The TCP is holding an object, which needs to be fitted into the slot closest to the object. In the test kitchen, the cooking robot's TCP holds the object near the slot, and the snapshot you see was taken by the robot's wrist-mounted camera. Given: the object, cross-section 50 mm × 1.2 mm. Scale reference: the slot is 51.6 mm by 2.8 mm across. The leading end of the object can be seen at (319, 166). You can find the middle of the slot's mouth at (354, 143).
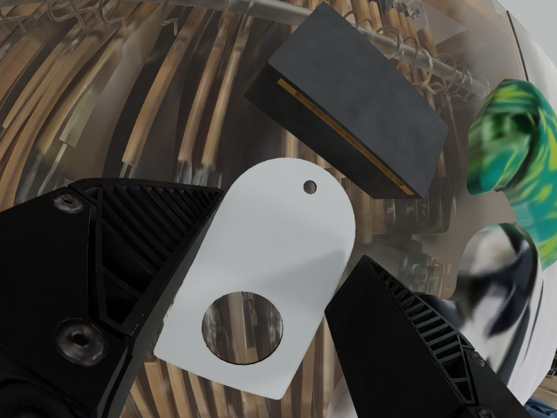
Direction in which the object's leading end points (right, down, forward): [0.41, -0.86, 0.30]
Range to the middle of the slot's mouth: 9.4 cm
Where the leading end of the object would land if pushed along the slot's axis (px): (329, 148)
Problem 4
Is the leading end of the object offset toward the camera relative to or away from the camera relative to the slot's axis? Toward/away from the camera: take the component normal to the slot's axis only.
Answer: Away
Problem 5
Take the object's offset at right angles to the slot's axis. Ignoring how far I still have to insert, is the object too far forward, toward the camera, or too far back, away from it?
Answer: It's too far back.
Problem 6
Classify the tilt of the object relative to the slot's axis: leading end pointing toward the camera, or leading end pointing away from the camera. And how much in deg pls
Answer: 1° toward
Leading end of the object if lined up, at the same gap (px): (343, 163)
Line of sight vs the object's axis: 70°
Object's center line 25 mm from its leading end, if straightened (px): (284, 225)
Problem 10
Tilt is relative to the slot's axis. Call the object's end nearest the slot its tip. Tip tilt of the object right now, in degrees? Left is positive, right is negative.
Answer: +5°
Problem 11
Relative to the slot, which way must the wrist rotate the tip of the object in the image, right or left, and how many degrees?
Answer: Right, 5 degrees
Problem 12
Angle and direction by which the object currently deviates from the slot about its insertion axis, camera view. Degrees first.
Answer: 9° counterclockwise
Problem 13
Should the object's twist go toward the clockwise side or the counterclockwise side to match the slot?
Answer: clockwise
